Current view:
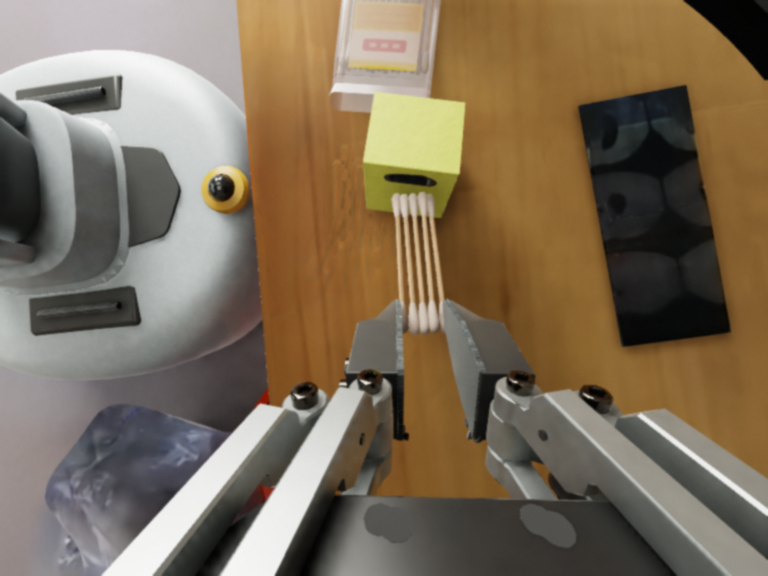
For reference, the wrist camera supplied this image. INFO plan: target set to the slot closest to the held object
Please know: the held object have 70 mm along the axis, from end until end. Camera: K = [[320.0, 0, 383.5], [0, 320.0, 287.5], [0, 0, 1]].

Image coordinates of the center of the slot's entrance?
[410, 179]
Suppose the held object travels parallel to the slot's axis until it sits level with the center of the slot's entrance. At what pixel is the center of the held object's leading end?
[413, 181]
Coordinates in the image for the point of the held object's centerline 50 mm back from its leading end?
[420, 288]
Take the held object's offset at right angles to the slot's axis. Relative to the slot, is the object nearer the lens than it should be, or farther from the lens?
Farther
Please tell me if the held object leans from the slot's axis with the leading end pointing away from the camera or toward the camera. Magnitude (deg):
Away, 8°
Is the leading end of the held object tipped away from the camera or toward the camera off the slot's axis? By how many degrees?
Away, 8°
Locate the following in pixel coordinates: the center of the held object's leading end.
[412, 193]
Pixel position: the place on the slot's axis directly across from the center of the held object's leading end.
[408, 191]
